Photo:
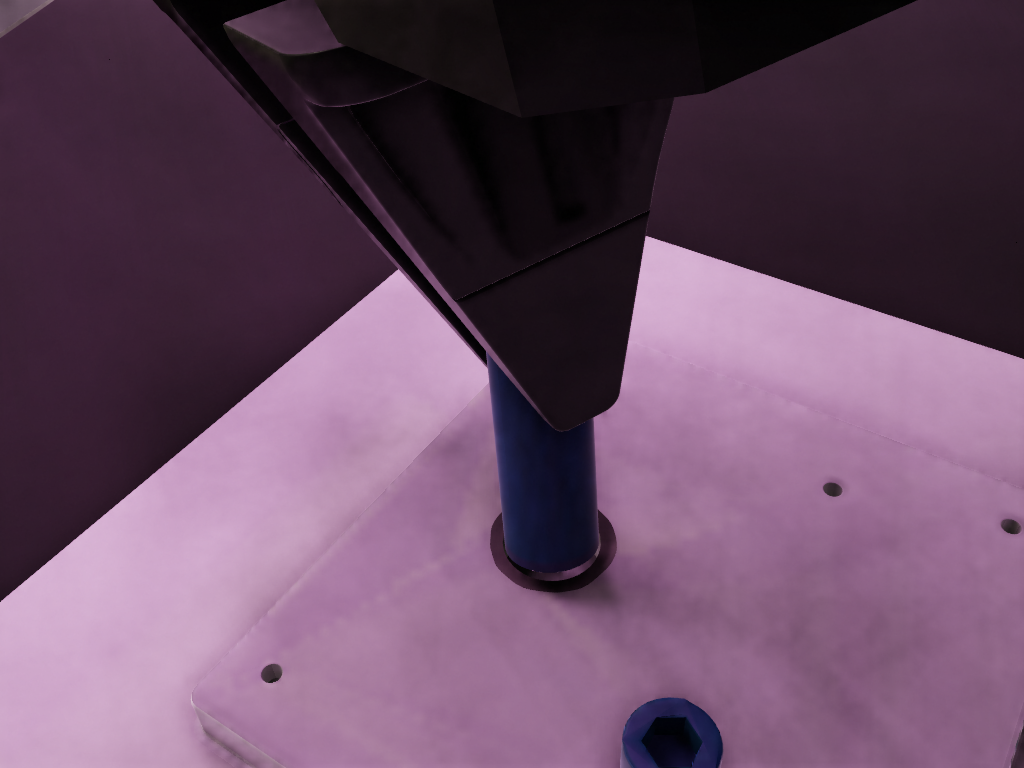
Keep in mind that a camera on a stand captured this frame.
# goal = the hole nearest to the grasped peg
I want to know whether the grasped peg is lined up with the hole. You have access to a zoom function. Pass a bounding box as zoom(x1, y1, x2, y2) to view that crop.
zoom(360, 320, 660, 620)
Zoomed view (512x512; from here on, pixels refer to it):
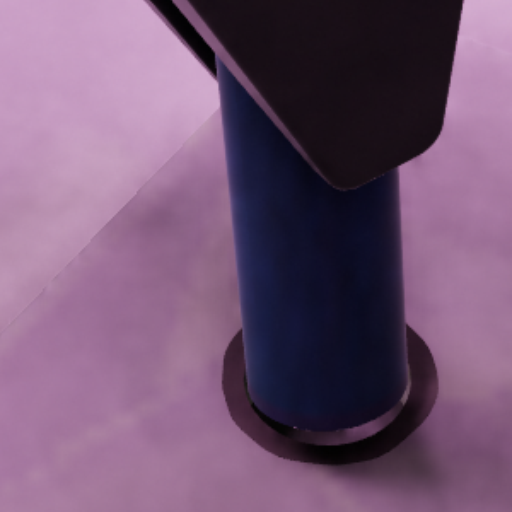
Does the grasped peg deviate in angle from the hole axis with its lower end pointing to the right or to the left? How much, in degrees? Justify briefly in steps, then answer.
Lower end at (327, 383)
20 mm back along its center line: (316, 213)
If it were straight, that would be at (327, 247)
The difference has a component of 11.4 px to the left
At about 10.71 px/mm, that's 11.4 / 10.71 = 1.1 mm
Its tail end leans asin(1.1 / 20) = 3° that way, so its lower end points to the right
Answer: Right, 3°
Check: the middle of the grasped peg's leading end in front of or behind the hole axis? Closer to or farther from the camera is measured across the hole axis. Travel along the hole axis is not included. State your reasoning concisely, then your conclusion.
Lower end at (327, 383), hole at (327, 376)
Gap along the axis ≈ 2.6 mm
Pushed straight in, it lands at (328, 399)
Its miss has a component of 22.9 px toward the viewer
Scale that way ≈ 7.83 px/mm
Offset = 22.9 / 7.83 = 2.9 mm
Answer: In front
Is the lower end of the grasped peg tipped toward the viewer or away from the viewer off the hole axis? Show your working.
Lower end at (327, 383)
20 mm back along its center line: (316, 213)
If it were straight, that would be at (327, 247)
The difference has a component of 38.2 px away from the viewer
At about 7.81 px/mm, that's 38.2 / 7.81 = 4.9 mm
Its tail end leans asin(4.9 / 20) = 14° that way, so its lower end points toward the viewer
Answer: Toward
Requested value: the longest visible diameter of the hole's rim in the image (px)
167 px
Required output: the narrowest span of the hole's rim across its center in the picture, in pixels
132 px
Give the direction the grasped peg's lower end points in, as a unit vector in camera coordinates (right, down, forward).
[0.08, 0.88, 0.47]
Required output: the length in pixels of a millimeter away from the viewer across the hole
7.7
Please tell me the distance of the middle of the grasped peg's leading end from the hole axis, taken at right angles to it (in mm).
2.9 mm
